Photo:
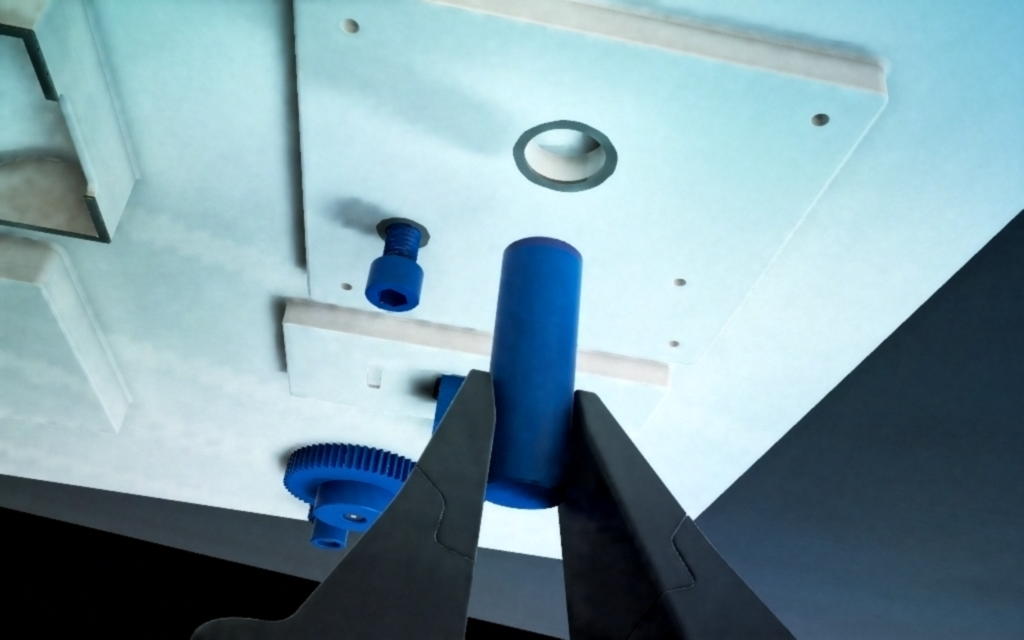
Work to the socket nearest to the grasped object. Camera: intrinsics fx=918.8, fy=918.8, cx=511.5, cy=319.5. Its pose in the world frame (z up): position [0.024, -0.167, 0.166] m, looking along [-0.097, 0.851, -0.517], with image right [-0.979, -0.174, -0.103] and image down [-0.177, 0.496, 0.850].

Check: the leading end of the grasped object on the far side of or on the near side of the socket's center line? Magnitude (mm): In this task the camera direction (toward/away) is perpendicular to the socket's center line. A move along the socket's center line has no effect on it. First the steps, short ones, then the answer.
Leading end at (543, 257), socket at (564, 157)
Gap along the axis ≈ 23.6 mm
Pushed straight in, it lands at (552, 167)
Its miss has a component of 10.6 px to the far side
Scale that way ≈ 3.16 px/mm
Offset = 10.6 / 3.16 = 3.4 mm
=> far side, 3.4 mm
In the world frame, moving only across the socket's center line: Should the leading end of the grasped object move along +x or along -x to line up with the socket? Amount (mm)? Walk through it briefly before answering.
Move right ≈ 2.4 mm, along [-0.99, -0.15, 0.00]
Move to the far side ≈ -3.3 mm, along [-0.15, 0.99, 0.00]
x: 2.4 × -0.99 + -3.3 × -0.15 = -1.9 mm
=> -x, 1.9 mm
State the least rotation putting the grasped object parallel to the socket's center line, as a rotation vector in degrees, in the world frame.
[2, 1, 0]
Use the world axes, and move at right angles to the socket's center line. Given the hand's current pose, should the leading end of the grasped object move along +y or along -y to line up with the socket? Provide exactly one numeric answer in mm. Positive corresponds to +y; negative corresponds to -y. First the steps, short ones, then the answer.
Move right ≈ 2.4 mm, along [-0.99, -0.15, 0.00]
Move to the far side ≈ -3.3 mm, along [-0.15, 0.99, 0.00]
y: 2.4 × -0.15 + -3.3 × 0.99 = -3.6 mm
=> -3.6
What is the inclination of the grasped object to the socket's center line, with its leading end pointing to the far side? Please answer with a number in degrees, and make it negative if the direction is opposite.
-3
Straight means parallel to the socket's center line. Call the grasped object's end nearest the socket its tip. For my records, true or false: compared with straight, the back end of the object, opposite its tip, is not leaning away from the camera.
False
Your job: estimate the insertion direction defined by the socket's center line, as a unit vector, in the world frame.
[0.00, 0.00, -1.00]
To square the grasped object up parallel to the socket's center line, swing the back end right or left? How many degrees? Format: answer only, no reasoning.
0 deg
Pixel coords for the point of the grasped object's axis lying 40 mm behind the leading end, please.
(524, 445)
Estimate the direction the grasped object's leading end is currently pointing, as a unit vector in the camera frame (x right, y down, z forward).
[0.10, -0.87, 0.48]
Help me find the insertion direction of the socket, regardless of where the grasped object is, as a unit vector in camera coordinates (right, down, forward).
[0.10, -0.85, 0.52]
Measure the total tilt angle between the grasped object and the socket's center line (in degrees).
3 deg
